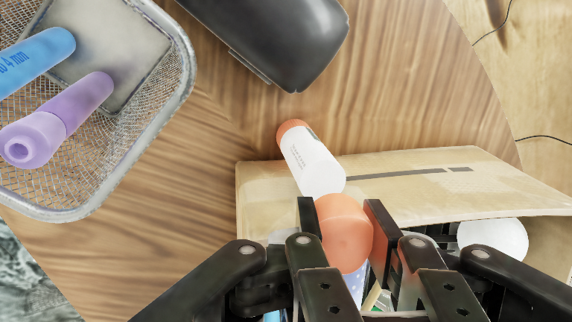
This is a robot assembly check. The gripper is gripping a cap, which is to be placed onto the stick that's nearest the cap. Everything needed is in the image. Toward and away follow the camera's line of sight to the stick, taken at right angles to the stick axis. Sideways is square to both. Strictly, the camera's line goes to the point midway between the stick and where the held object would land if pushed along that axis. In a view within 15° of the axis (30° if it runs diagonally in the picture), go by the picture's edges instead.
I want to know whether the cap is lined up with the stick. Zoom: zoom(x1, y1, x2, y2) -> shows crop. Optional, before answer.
zoom(250, 160, 410, 320)
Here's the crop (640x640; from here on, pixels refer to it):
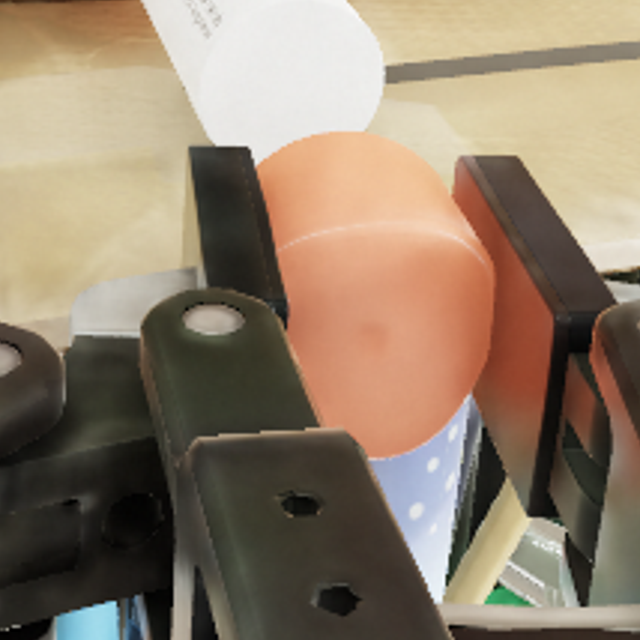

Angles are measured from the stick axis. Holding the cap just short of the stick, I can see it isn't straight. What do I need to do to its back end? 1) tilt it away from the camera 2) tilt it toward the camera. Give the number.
1

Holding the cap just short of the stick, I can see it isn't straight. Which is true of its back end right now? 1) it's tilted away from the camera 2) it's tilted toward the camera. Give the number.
2

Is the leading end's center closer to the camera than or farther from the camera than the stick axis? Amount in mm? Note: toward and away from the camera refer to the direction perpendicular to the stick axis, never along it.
farther, 1.6 mm

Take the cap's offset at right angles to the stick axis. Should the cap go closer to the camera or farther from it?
Closer

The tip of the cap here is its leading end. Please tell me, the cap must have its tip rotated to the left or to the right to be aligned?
To the left.

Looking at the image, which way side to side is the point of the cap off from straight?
Right

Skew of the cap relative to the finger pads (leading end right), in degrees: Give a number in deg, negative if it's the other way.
+1.5

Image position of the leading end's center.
[340, 243]

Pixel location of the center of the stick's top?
[292, 88]

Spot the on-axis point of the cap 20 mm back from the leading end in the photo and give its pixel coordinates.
[365, 318]

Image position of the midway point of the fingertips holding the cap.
[344, 232]

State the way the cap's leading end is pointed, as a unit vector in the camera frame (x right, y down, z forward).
[-0.01, -0.23, 0.97]

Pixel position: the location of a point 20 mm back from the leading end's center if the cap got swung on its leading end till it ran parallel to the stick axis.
[397, 344]

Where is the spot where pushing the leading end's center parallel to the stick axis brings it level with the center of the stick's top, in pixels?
[266, 115]

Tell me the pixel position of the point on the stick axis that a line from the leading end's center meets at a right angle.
[370, 212]
